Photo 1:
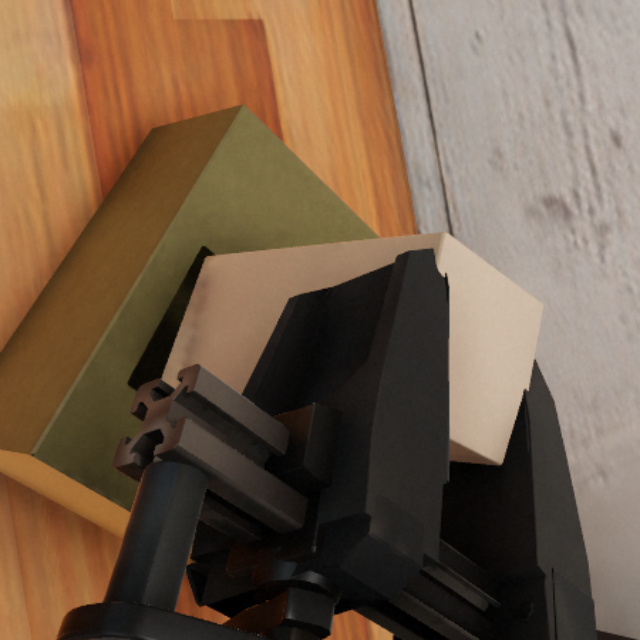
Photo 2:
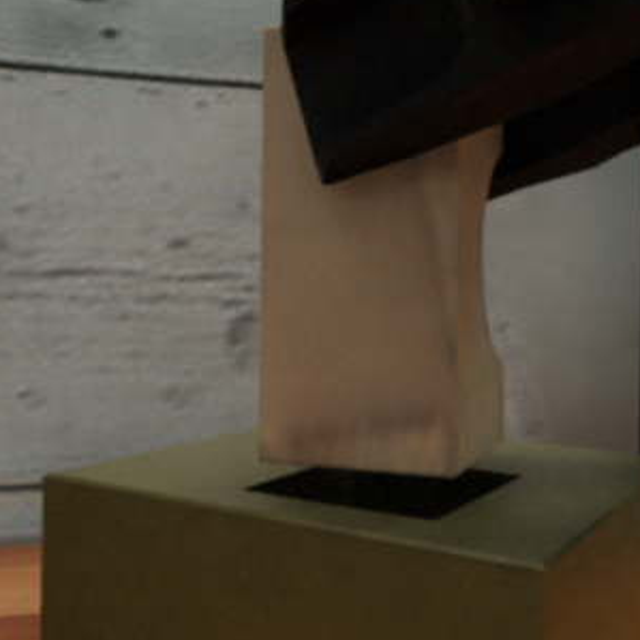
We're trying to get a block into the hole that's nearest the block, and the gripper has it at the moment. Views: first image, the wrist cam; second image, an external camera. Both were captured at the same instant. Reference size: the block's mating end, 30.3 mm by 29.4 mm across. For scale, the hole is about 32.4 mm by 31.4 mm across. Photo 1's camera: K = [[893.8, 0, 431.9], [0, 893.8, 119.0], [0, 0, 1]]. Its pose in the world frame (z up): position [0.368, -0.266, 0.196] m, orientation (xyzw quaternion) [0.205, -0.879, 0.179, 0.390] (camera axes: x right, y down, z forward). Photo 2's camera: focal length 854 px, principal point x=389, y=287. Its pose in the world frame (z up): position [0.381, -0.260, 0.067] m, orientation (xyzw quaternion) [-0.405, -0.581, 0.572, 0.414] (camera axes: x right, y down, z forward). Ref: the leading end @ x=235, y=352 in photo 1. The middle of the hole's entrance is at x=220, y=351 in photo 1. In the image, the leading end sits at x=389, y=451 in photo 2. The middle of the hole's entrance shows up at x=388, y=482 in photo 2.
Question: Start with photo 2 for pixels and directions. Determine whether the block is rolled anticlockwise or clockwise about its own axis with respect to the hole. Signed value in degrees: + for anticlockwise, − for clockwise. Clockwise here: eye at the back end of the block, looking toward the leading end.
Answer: +9.1
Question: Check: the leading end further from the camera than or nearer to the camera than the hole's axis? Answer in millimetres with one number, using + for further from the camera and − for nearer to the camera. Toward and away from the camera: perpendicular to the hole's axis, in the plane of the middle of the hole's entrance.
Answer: +0.1
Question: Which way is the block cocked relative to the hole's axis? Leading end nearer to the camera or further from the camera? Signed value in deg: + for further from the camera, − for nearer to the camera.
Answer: +0.1
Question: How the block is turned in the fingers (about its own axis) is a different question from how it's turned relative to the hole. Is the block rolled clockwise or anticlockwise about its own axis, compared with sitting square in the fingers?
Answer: Anticlockwise
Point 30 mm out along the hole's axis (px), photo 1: x=318, y=353
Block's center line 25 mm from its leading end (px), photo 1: x=318, y=352
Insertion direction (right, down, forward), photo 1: [-0.76, 0.16, 0.63]
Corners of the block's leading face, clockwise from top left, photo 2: x=257, y=462, x=341, y=430, x=505, y=442, x=453, y=481
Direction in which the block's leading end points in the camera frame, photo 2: [-0.01, 1.00, 0.00]
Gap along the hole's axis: 4.6 mm
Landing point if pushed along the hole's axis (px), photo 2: x=389, y=482
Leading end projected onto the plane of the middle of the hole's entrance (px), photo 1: x=221, y=352
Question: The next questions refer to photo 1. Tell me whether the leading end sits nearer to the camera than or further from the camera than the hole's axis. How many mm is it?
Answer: 0.1 mm further
